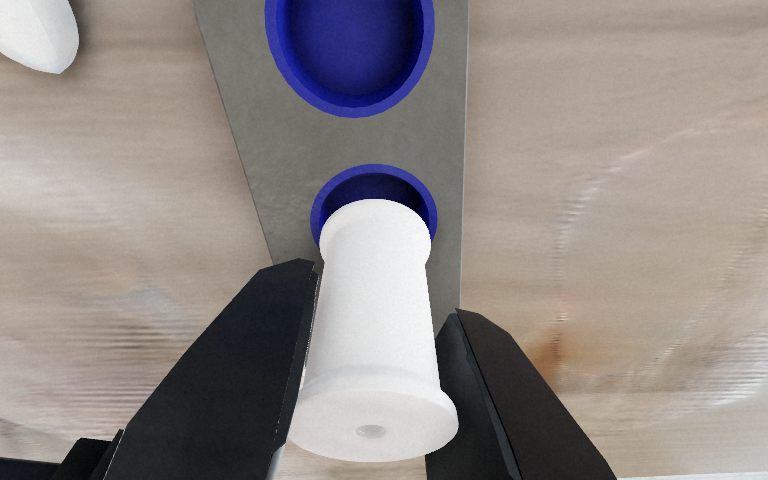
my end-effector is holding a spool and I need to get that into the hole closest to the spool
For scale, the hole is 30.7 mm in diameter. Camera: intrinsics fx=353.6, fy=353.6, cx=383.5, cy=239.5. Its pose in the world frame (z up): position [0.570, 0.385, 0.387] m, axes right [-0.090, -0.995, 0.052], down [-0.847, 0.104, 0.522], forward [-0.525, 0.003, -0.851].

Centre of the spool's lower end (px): (375, 243)
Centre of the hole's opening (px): (374, 225)
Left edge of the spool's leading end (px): (321, 245)
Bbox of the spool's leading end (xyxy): [320, 198, 429, 280]
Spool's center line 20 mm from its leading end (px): (373, 300)
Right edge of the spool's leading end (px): (429, 242)
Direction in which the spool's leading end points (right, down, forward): [0.00, -0.65, 0.76]
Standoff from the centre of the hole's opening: 0.35 cm
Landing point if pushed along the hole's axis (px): (374, 237)
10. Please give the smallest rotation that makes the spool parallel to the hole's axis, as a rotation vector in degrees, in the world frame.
[4, 9, 0]
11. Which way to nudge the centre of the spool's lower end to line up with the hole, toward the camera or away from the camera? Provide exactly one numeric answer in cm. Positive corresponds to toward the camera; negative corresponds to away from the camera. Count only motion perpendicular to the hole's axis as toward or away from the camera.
+0.40
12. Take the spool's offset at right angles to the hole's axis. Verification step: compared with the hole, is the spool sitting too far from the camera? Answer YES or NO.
YES
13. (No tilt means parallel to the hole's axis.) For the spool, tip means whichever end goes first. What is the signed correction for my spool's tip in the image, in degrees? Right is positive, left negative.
-3.1°
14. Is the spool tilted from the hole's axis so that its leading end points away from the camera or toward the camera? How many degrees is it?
9.0° toward
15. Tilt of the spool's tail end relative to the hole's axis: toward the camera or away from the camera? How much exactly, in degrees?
9.0° away
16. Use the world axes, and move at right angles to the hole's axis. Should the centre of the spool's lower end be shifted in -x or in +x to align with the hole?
+x
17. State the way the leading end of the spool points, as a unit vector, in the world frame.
[0.15, -0.06, -0.99]
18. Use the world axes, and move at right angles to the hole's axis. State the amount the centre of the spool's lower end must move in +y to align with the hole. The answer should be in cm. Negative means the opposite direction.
-0.03
